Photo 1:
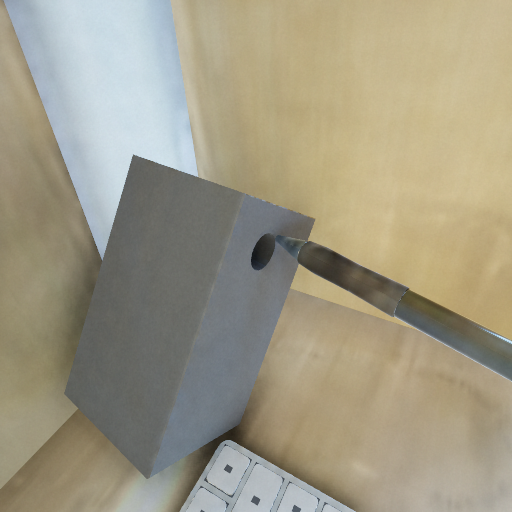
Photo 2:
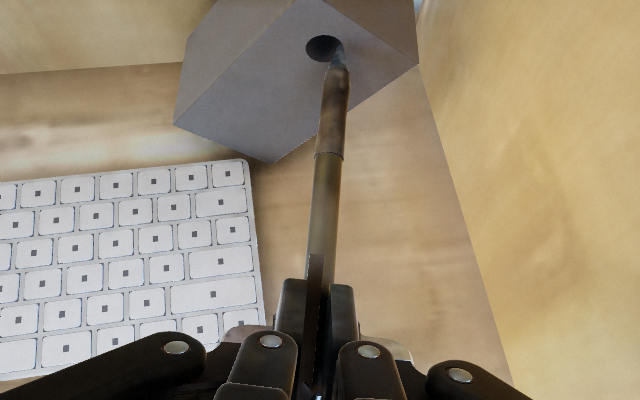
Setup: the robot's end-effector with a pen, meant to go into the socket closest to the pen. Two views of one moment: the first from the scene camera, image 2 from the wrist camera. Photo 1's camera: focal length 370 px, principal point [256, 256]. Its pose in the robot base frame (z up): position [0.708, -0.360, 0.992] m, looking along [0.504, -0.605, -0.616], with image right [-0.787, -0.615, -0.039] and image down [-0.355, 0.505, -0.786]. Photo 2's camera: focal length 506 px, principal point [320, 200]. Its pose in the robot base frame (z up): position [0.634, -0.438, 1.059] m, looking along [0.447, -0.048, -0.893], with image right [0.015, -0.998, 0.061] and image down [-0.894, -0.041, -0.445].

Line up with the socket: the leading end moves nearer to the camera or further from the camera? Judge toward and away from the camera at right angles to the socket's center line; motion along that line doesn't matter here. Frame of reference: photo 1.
Nearer
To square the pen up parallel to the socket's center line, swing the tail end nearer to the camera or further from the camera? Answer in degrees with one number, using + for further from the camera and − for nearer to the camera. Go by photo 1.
1
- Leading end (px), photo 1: [276, 237]
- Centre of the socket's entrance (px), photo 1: [263, 251]
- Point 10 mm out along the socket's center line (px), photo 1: [285, 261]
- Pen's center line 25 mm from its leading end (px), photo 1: [333, 266]
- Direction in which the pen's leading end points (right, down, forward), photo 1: [-0.74, -0.43, 0.52]
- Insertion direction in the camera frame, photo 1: [-0.79, -0.36, 0.50]
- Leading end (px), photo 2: [340, 46]
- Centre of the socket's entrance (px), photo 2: [324, 49]
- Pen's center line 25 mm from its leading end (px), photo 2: [335, 100]
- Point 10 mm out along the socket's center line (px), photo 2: [324, 68]
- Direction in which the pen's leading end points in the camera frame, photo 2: [0.09, -0.91, 0.41]
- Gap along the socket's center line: 2 mm
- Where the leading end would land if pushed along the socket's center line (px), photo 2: [340, 42]
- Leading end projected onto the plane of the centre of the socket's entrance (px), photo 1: [272, 236]
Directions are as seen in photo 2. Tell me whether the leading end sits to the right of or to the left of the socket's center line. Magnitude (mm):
6 mm right
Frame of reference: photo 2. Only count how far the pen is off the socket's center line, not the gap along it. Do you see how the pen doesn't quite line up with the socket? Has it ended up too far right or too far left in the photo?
It's ended up too far right.
